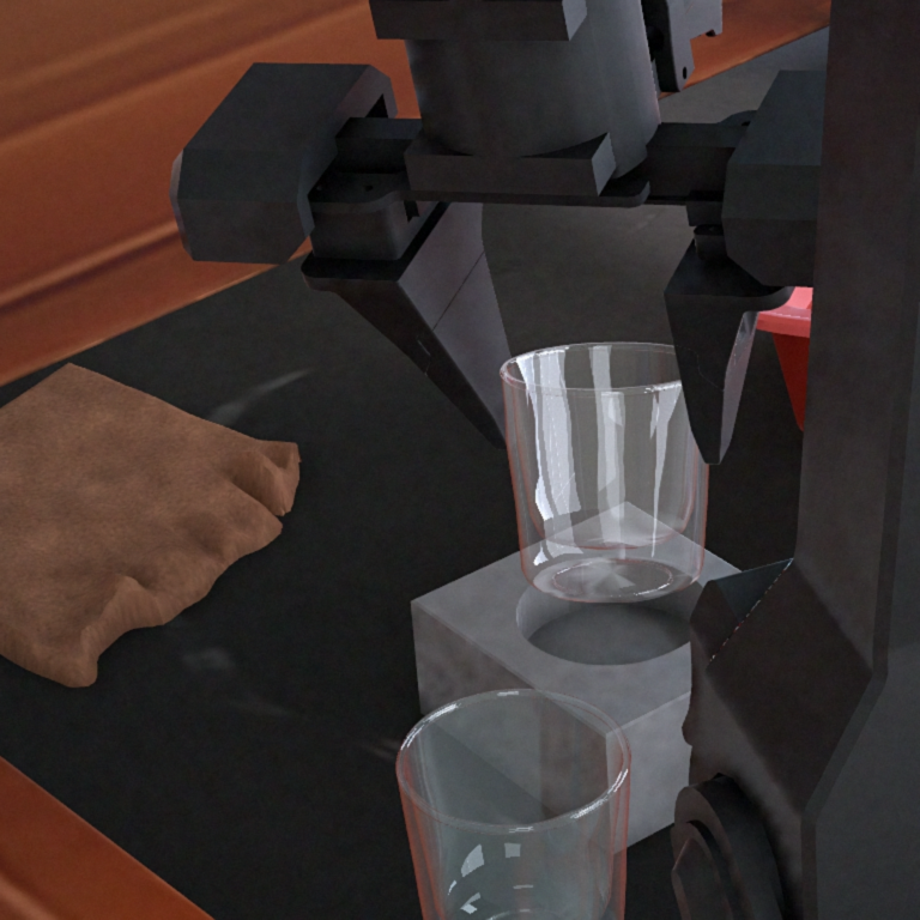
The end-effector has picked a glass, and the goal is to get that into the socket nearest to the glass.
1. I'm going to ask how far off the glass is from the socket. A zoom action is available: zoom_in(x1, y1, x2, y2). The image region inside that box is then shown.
zoom_in(420, 340, 850, 770)
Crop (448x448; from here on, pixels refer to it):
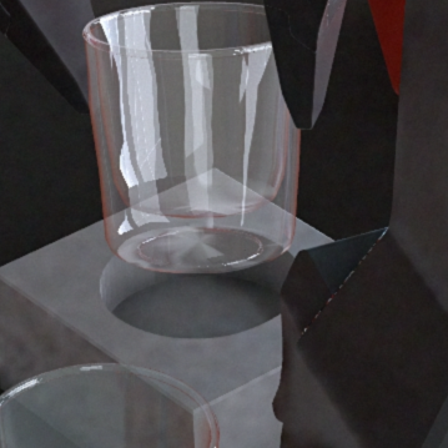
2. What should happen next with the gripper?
Swing the glass's top 16° towards the camera, pivoting on its lower end. Move the glass 0.1 cm towards the camera. Then push it straight in.
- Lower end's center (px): x=200, y=250
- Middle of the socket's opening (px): x=200, y=281
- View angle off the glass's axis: 73°
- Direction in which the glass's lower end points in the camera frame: [0.04, 0.97, 0.25]
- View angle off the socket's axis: 56°
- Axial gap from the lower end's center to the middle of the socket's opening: 0.8 cm
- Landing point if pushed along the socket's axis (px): x=202, y=278
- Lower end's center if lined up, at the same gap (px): x=198, y=253
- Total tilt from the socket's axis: 16°
